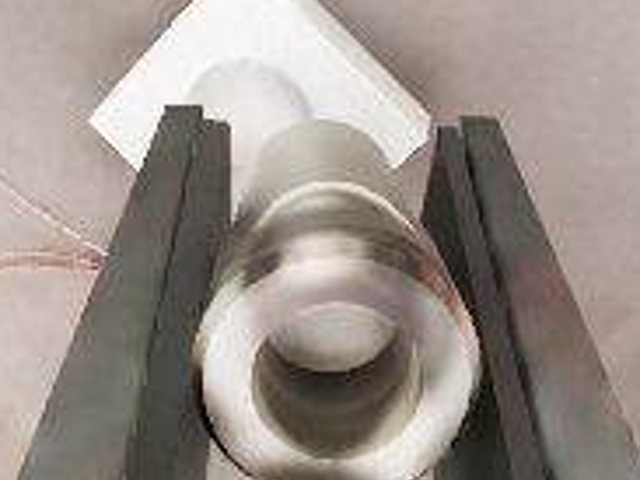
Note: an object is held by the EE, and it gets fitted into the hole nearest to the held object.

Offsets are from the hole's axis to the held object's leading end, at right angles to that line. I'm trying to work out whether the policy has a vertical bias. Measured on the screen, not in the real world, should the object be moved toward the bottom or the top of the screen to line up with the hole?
Top
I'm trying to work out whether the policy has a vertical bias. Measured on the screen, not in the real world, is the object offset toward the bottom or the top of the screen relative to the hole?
Bottom
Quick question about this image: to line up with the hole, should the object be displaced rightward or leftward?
It should be displaced leftward.
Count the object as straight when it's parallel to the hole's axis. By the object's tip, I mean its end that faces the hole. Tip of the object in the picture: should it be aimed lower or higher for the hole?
higher
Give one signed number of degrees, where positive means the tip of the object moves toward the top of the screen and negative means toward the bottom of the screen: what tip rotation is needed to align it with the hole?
2
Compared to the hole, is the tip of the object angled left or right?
Left.
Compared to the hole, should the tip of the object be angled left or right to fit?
Right.
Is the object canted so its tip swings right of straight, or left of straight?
Left
